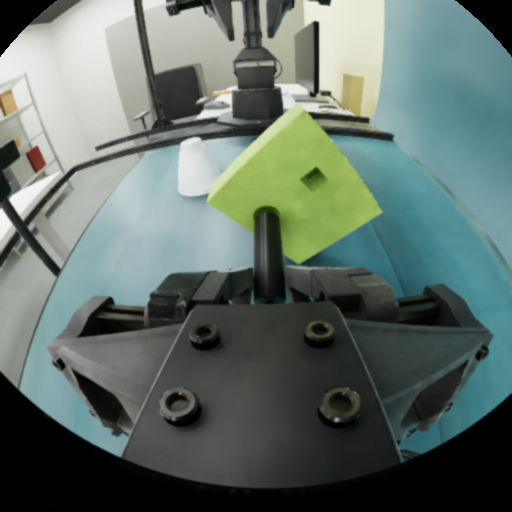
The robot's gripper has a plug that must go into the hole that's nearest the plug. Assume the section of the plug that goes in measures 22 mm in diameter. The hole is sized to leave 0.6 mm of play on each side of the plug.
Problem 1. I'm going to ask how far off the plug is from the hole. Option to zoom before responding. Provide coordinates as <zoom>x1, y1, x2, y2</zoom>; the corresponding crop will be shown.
<zoom>190, 160, 340, 310</zoom>
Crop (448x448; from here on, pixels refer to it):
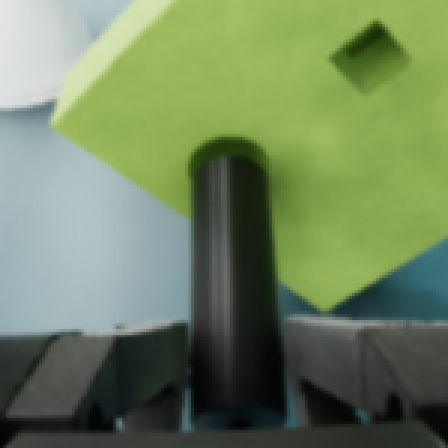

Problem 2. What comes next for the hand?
Swing the plug's back end 8° nearer to the camera, pivoting on its leading end. Move the plug 2 mm nearer to the camera. Then push it straight in.
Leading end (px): (229, 181)
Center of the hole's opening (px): (229, 169)
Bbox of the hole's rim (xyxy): [187, 136, 269, 200]
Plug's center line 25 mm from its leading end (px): (233, 253)
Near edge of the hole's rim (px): (227, 136)
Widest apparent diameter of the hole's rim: 82 px
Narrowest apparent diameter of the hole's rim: 63 px
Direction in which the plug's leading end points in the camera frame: [0.00, -0.84, 0.55]
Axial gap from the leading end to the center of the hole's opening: 3 mm
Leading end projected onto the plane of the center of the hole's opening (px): (229, 175)
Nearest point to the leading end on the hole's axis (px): (229, 175)
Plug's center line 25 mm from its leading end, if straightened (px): (233, 244)
